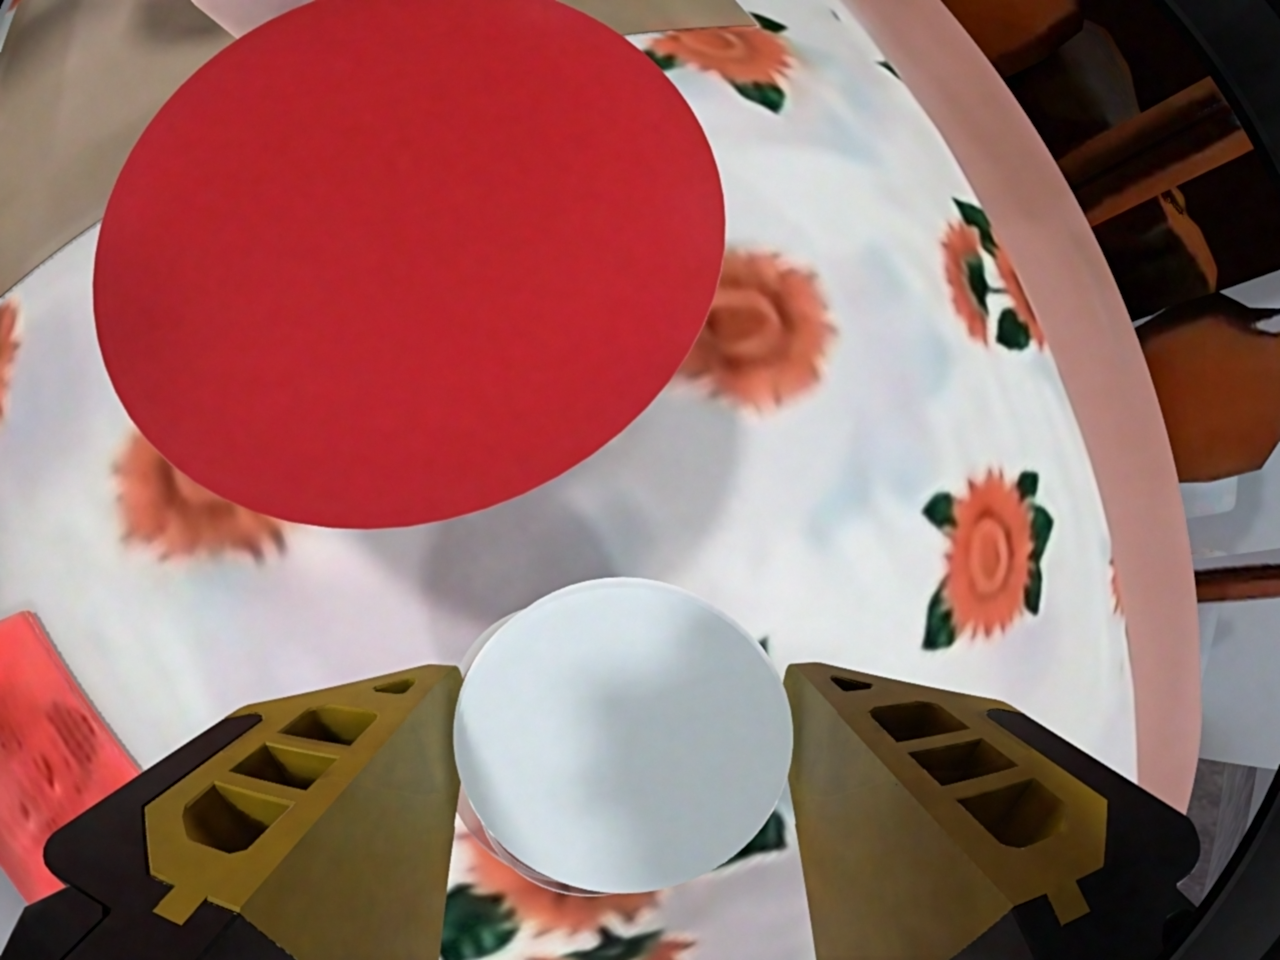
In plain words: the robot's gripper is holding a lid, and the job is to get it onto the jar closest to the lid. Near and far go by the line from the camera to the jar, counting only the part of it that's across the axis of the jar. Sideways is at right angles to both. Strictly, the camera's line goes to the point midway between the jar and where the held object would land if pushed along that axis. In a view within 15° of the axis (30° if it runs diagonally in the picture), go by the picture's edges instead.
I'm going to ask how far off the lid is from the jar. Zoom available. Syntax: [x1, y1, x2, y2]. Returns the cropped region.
[290, 340, 910, 960]
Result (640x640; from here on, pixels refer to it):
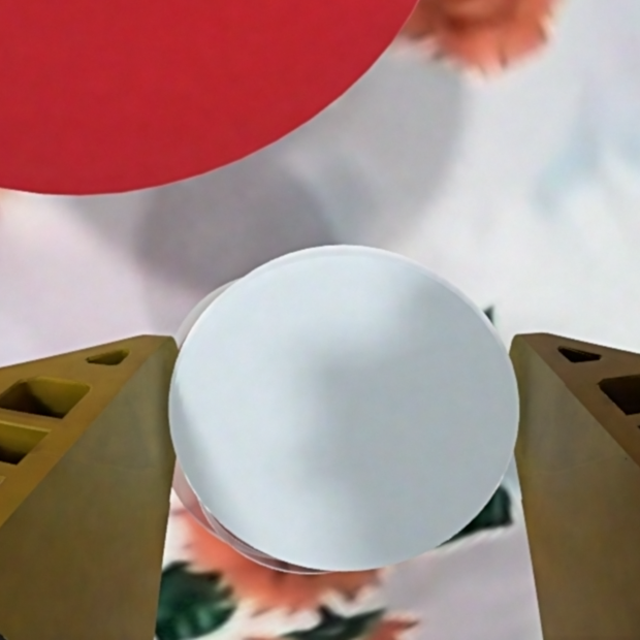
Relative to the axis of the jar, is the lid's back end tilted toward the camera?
Yes
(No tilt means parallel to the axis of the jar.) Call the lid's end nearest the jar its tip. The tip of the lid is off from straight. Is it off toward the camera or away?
away
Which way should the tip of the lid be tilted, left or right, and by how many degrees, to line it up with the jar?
Left, 12 degrees
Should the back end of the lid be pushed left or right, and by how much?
Right, 12°
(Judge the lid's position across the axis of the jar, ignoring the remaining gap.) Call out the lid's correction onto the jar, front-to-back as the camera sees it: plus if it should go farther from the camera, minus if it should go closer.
+13 mm
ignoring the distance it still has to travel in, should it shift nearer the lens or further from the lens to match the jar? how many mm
further from the lens, 13 mm
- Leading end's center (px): [343, 406]
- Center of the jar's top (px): [329, 470]
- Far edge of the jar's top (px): [392, 552]
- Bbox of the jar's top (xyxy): [193, 344, 452, 576]
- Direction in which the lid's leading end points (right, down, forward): [-0.03, 0.14, 0.99]
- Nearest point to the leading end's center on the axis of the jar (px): [339, 487]
